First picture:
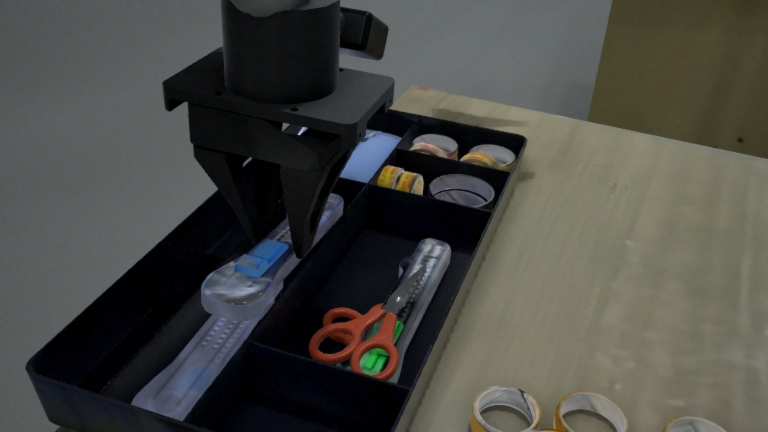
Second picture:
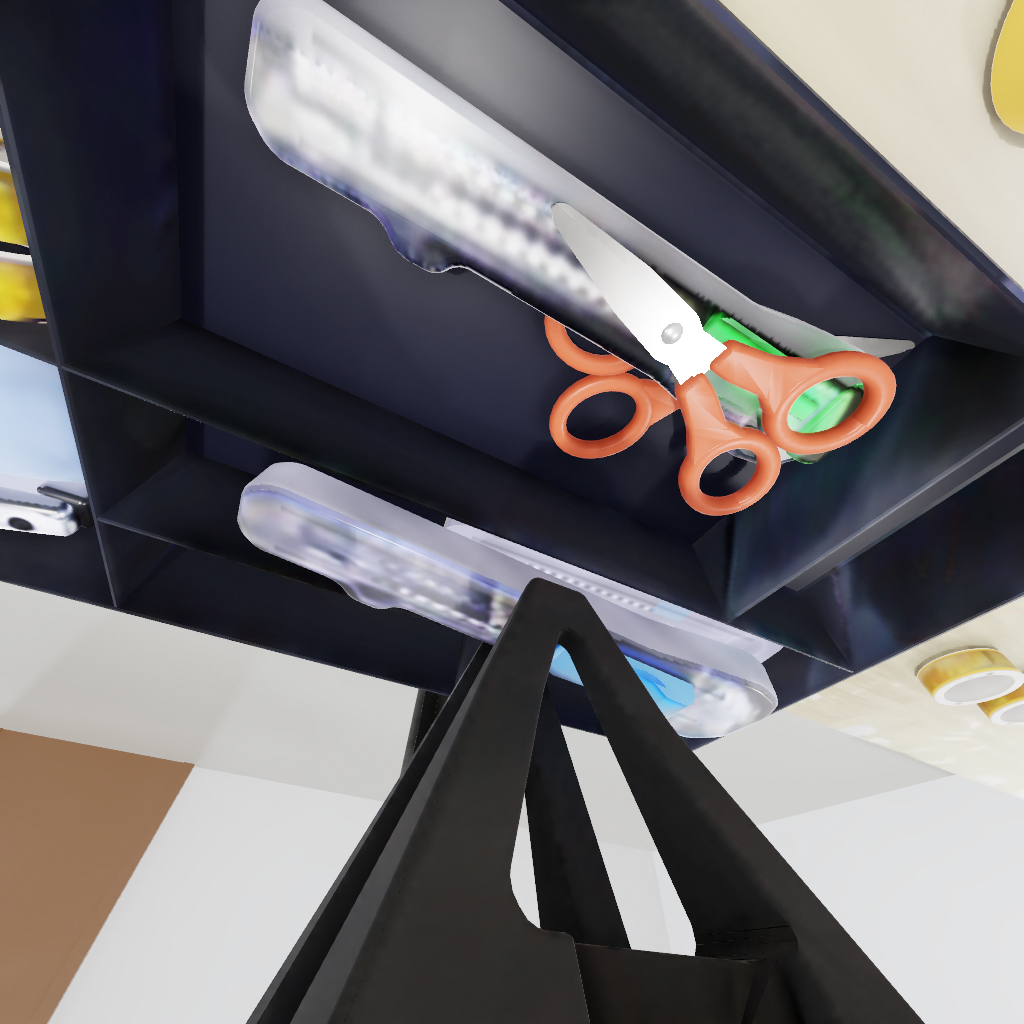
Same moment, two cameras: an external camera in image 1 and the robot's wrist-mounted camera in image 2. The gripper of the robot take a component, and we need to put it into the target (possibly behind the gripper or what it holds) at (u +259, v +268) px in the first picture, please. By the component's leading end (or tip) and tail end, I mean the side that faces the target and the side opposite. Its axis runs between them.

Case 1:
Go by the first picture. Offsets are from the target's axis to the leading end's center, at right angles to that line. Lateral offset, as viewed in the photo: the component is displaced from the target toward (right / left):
Right
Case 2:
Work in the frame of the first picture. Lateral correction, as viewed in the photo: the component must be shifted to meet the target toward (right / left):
Left
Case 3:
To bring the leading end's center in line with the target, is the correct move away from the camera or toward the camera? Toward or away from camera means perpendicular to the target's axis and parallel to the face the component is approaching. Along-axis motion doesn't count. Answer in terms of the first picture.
Toward
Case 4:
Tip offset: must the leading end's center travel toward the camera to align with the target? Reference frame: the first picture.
Yes
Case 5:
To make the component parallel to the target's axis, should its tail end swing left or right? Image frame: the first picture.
Left
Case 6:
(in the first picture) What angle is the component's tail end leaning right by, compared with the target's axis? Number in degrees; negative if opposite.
+3
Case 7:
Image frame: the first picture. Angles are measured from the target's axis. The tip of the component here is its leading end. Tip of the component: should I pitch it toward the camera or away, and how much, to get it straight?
Away, 5°
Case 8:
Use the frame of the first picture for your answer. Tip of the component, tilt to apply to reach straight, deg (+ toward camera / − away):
-5°
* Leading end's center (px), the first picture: [278, 252]
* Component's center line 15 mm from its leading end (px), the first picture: [279, 229]
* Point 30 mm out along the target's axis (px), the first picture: [257, 225]
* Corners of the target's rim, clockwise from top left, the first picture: [309, 170], [366, 183], [181, 422], [99, 395]
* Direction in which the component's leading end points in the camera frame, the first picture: [-0.10, 0.89, 0.45]
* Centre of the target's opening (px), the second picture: [533, 606]
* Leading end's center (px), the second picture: [524, 608]
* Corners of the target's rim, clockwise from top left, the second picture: [63, 368], [851, 671], [752, 718], [97, 518]
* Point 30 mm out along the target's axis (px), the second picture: [534, 705]
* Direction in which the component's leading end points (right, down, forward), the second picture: [0.12, -0.59, 0.80]
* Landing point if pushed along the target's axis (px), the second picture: [524, 583]
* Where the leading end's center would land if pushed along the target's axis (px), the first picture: [278, 265]
